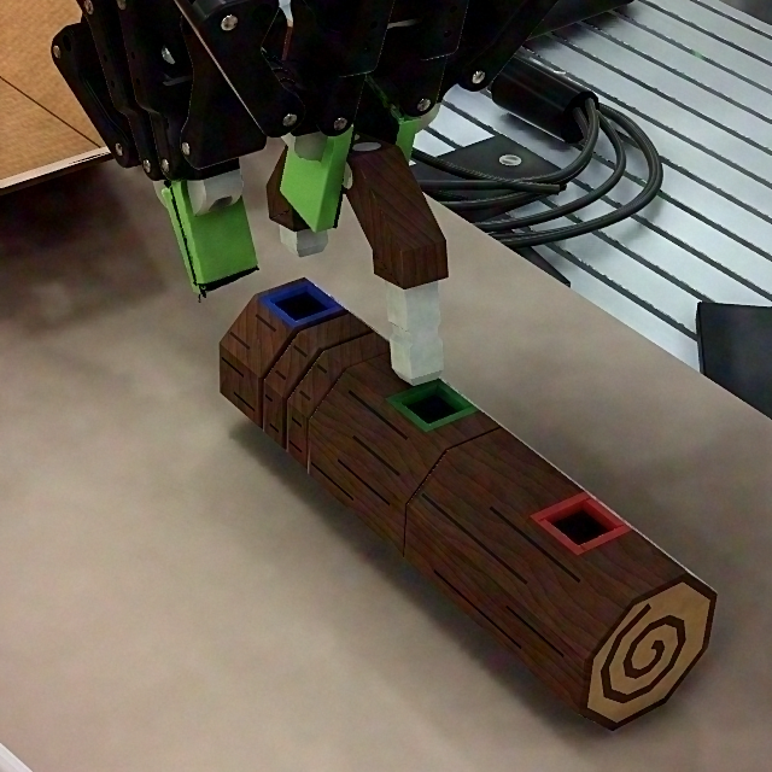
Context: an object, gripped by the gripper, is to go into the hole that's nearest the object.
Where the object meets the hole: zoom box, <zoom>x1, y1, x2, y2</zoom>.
<zoom>330, 210, 590, 470</zoom>
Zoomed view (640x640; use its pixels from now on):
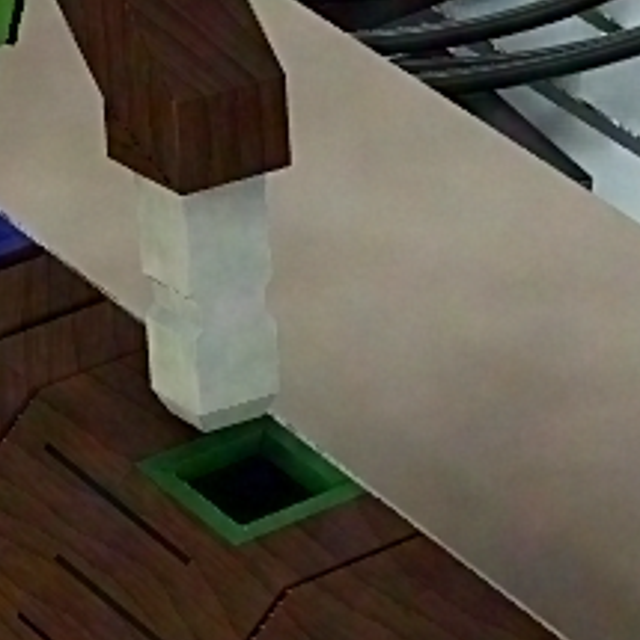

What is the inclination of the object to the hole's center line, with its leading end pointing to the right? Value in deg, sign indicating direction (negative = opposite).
7

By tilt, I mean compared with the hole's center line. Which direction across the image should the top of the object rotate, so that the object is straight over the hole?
Right

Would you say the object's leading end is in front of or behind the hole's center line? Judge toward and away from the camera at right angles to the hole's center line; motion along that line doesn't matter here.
behind

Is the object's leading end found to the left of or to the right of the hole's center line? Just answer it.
left

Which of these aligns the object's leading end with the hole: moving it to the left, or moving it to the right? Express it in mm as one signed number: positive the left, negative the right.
-5

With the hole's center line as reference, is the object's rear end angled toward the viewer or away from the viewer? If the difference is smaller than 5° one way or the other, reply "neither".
away

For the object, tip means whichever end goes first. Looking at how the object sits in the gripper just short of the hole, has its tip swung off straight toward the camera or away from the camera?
Its tip has swung 11° toward the camera.

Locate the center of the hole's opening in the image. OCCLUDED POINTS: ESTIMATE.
x=251, y=477

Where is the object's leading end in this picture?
x=217, y=414

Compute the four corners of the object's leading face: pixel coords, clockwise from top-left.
x=162, y=412, x=230, y=392, x=272, y=416, x=203, y=437

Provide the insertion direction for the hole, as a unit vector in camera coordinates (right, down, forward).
[-0.03, 0.82, 0.57]

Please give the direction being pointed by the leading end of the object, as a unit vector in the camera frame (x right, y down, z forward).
[0.07, 0.92, 0.40]

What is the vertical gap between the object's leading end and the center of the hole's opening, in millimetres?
4

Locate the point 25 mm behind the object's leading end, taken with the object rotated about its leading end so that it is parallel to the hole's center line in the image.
x=226, y=248

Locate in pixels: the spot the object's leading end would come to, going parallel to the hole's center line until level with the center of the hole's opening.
x=215, y=439

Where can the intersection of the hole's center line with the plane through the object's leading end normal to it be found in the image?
x=252, y=452
